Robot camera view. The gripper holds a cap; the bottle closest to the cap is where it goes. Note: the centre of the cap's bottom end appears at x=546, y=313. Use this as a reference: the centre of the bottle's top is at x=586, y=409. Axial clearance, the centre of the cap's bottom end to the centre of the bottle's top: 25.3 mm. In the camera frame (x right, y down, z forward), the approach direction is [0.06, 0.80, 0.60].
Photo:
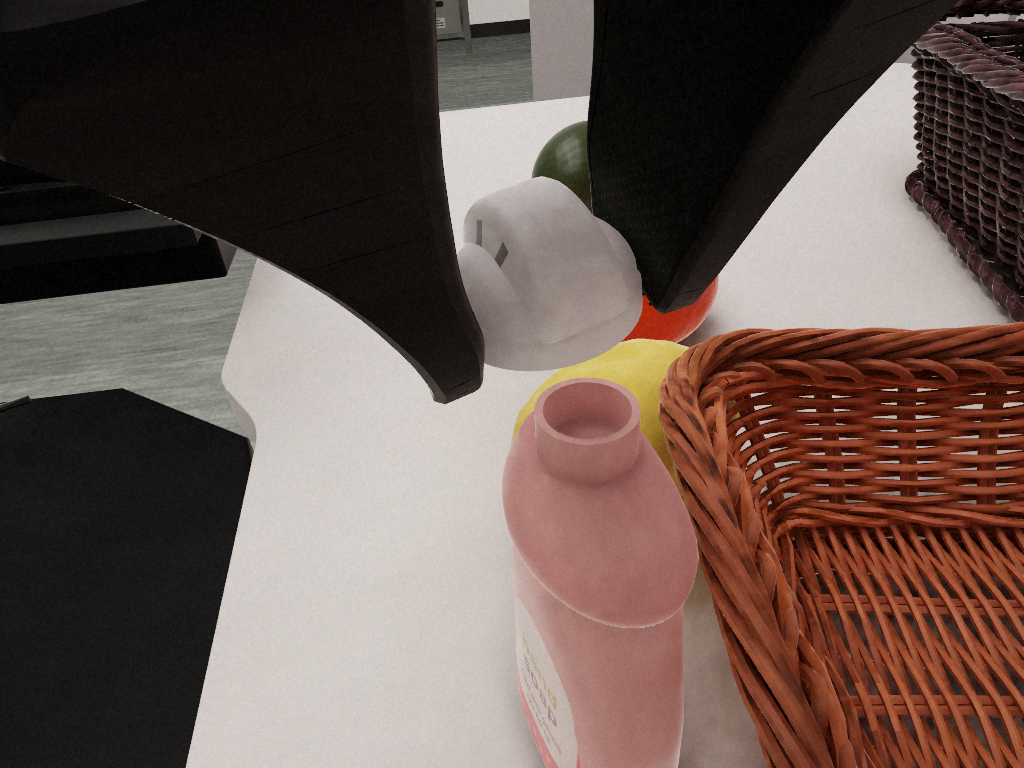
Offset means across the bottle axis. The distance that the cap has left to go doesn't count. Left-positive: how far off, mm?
6.3 mm

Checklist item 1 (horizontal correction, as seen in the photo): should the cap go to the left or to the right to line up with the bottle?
Right

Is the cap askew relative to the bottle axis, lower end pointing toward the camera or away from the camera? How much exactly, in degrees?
Away, 4 deg

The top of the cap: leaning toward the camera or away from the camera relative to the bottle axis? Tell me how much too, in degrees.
Toward, 4 deg

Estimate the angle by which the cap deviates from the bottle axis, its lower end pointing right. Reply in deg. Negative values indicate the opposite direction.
+5

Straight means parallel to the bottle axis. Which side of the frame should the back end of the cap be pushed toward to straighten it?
Right

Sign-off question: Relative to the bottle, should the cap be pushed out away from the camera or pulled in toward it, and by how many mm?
Out away from the camera, 8.3 mm

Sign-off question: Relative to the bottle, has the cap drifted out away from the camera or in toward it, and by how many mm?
In toward the camera, 8.3 mm
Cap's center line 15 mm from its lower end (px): x=532, y=223
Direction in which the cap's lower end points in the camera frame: [0.16, 0.74, 0.65]
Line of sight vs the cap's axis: 55 deg
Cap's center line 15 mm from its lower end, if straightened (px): x=542, y=218
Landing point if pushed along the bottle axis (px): x=551, y=440
